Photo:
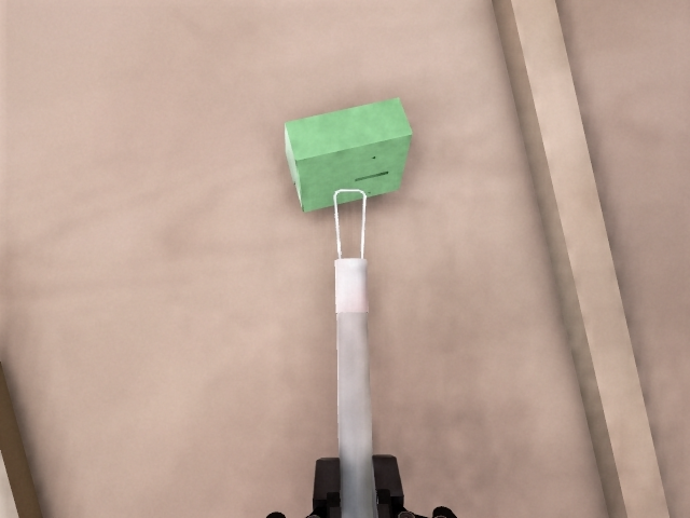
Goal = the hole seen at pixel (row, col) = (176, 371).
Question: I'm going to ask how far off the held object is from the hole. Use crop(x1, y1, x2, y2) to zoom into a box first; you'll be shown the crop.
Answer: crop(260, 140, 410, 290)
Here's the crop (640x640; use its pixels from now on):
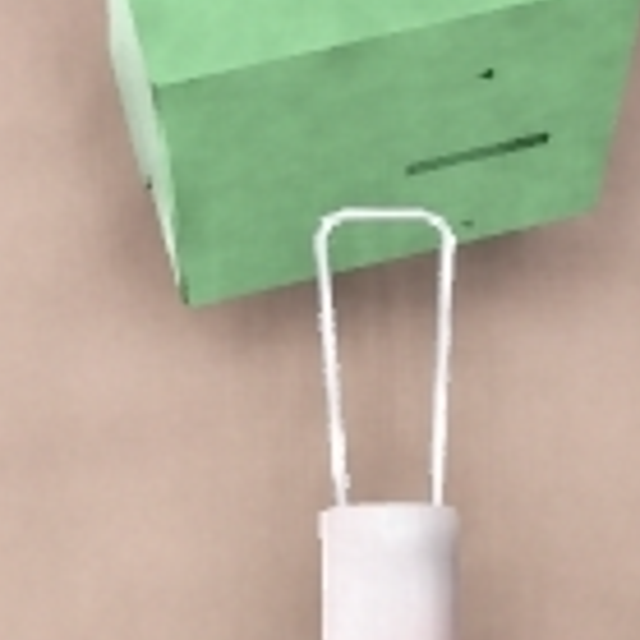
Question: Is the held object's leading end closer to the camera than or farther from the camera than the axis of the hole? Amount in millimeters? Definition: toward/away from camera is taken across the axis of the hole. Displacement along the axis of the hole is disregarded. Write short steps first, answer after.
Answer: Leading end at [383, 208], hole at [477, 154]
Gap along the axis ≈ 2.0 mm
Pushed straight in, it lands at [377, 189]
Its miss has a component of 1.2 px farther from the camera
Scale that way ≈ 5.24 px/mm
Offset = 1.2 / 5.24 = 0.2 mm
=> 0.2 mm farther
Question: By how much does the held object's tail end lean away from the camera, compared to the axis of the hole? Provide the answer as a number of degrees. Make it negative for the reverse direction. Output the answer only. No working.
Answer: 7
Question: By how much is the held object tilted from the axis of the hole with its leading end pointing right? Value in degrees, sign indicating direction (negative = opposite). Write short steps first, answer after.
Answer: Leading end at [383, 208]
30 mm back along its center line: [391, 530]
If it were straight, that would be at [476, 503]
The difference has a component of 91.5 px left
At about 11.41 px/mm, that's 91.5 / 11.41 = 8.0 mm
Its tail end leans asin(8.0 / 30) = 15° that way, so its leading end points right
=> 15
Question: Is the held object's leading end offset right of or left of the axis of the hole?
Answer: Left
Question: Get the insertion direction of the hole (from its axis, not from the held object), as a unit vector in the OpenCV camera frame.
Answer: [-0.27, -0.90, 0.34]
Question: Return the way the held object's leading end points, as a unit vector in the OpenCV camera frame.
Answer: [-0.02, -0.98, 0.20]
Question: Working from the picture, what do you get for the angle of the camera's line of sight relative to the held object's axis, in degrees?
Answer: 70
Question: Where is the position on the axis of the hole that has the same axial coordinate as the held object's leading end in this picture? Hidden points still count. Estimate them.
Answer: [484, 172]
